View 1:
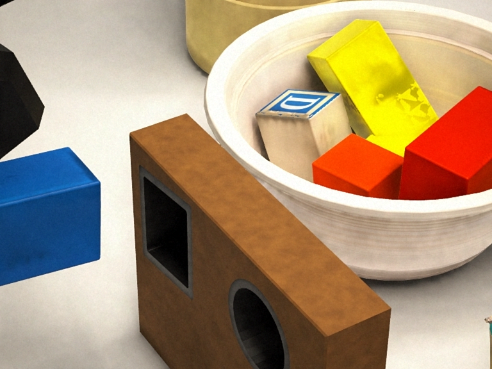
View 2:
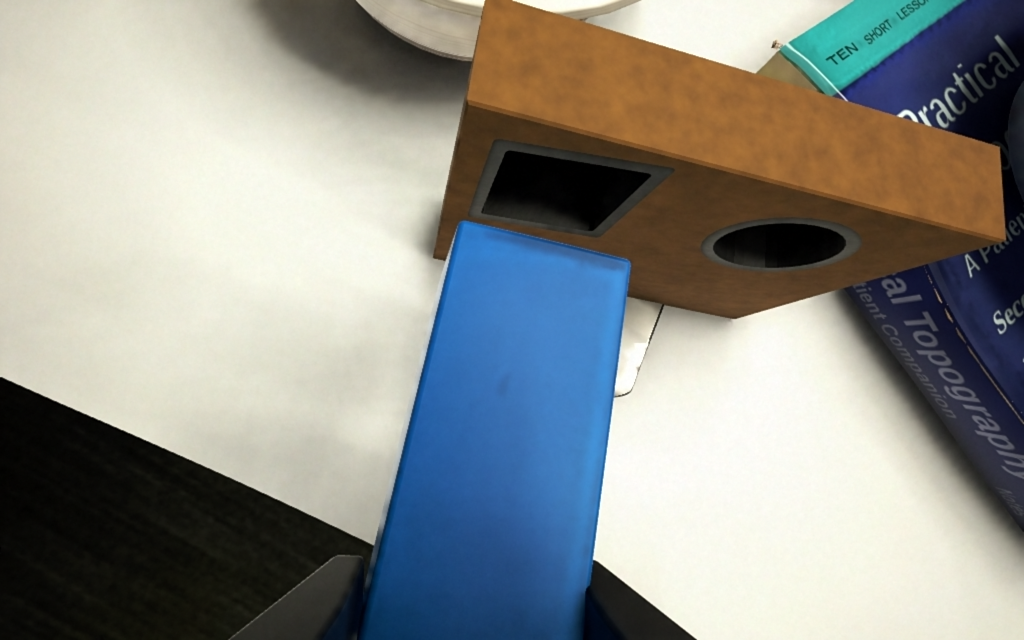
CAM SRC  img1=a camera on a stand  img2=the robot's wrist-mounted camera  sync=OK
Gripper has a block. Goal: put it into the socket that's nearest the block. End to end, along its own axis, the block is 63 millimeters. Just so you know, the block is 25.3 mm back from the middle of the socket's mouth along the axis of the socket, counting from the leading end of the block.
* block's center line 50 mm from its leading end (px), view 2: [465, 545]
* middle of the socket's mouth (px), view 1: [165, 231]
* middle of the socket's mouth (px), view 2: [555, 196]
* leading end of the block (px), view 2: [522, 268]
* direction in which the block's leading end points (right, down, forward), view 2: [0.19, -0.94, 0.29]
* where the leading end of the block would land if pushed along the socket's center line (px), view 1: [151, 178]
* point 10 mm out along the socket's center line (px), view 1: [140, 241]
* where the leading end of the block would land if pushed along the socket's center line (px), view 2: [538, 151]
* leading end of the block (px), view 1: [86, 202]

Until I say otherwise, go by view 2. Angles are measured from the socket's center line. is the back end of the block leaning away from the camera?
no

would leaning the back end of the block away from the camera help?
yes
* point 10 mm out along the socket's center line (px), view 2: [550, 235]

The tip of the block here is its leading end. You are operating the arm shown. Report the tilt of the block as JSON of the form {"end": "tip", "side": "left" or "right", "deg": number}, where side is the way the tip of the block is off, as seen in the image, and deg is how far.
{"end": "tip", "side": "right", "deg": 3}

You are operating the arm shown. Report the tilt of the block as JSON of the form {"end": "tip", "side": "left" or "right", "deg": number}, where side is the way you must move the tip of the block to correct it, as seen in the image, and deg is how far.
{"end": "tip", "side": "left", "deg": 3}

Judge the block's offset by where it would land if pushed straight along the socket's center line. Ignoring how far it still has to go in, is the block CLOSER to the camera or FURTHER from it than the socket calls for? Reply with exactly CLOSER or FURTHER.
CLOSER

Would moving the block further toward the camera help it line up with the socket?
No
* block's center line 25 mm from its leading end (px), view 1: [16, 219]
